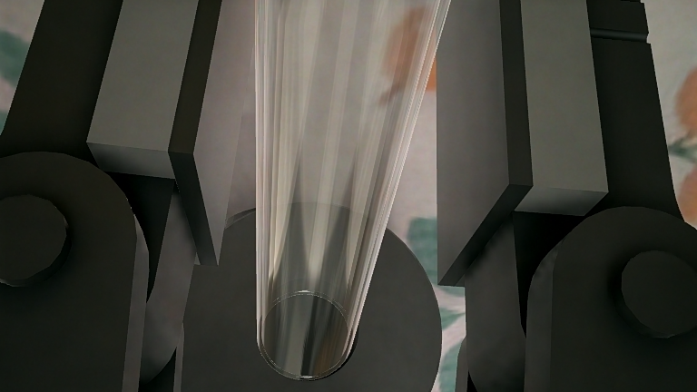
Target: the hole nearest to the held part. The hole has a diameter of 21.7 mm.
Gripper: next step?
Tilt the held part's back end 12.8 degrees down in the image, pivoting on its leading end. Shift the held part 2.0 mm up in the image. Then guide it straight in.
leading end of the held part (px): (305, 334)
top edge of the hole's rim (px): (308, 278)
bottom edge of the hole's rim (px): (306, 381)
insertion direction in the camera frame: [-0.09, 0.35, 0.93]
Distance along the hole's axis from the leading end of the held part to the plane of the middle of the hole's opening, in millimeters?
Unclear when looking along the axis: about 0 to 7 mm. A look from the side would settle it.
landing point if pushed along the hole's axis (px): (304, 337)
